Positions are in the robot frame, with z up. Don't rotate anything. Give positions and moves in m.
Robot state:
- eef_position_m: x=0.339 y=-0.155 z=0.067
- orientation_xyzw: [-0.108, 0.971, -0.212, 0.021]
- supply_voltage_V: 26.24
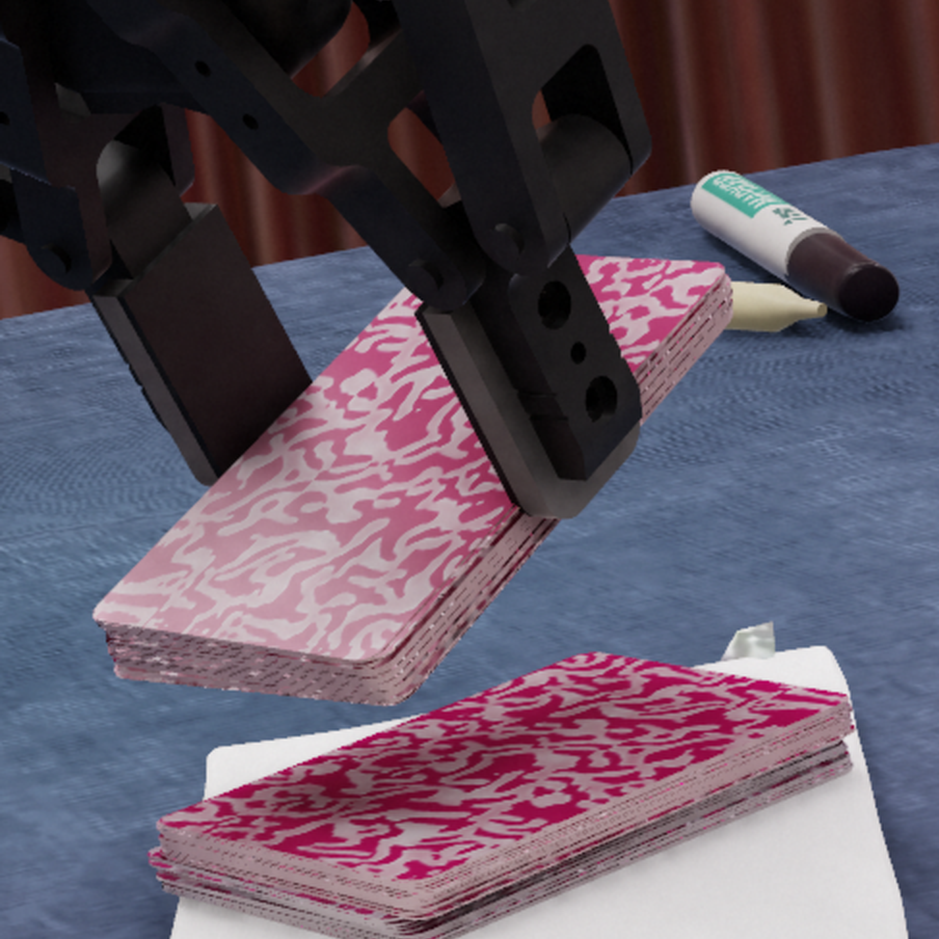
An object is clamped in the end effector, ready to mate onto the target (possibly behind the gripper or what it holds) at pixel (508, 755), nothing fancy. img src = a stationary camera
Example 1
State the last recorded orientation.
[-0.108, 0.971, -0.212, 0.021]
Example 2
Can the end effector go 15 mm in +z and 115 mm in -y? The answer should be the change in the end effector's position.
x=0.000 y=-0.115 z=0.015
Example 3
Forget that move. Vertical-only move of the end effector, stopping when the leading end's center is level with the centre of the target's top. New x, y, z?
x=0.339 y=-0.155 z=0.029
